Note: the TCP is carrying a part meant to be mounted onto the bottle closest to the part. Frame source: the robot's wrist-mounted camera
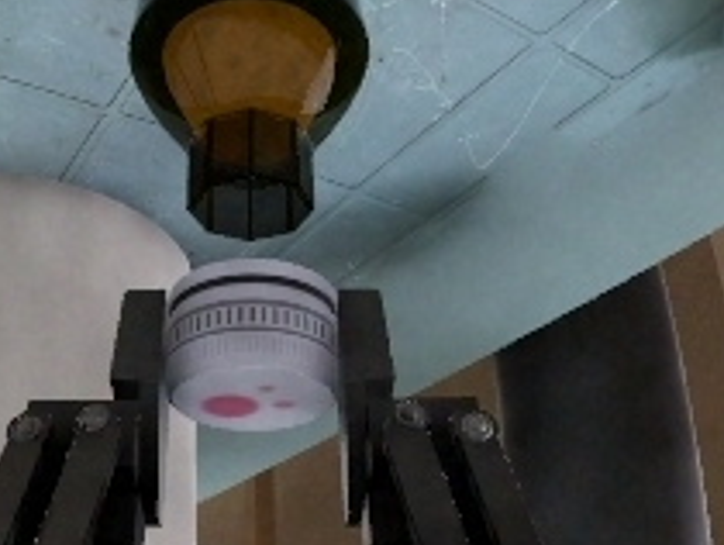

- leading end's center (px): (252, 302)
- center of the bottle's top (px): (250, 208)
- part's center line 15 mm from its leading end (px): (252, 382)
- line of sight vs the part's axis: 61 deg
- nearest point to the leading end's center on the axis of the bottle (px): (251, 307)
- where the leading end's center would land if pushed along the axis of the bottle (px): (251, 203)
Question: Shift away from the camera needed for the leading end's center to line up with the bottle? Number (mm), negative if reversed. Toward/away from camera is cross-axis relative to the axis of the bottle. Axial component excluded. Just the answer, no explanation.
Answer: 2
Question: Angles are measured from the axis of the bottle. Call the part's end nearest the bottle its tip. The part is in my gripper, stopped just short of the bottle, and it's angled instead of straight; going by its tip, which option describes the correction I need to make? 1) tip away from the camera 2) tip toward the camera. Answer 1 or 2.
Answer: 2
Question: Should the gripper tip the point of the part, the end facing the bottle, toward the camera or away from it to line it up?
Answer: Toward the camera
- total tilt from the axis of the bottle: 2 deg
